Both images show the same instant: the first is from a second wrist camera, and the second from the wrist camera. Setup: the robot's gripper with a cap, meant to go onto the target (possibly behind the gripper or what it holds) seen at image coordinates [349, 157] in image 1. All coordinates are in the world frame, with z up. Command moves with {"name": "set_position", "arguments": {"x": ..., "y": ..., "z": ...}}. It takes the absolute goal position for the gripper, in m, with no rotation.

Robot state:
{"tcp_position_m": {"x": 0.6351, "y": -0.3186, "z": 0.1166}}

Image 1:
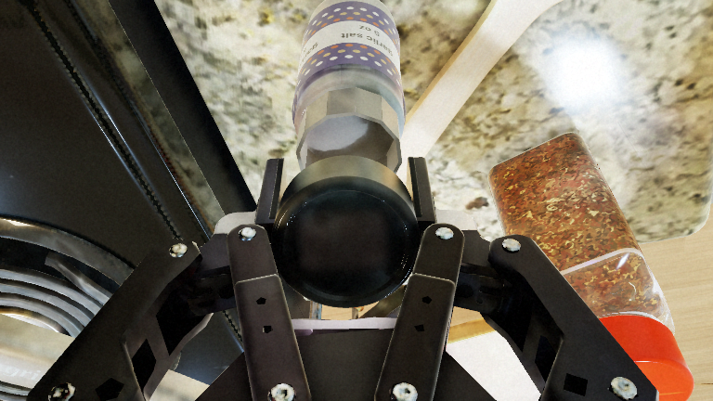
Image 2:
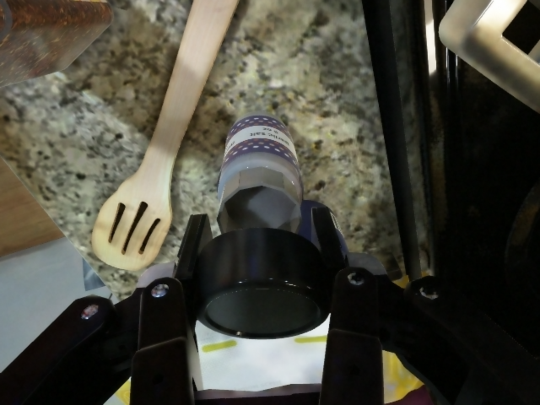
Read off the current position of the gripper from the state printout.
{"x": 0.6351, "y": -0.3186, "z": 0.1166}
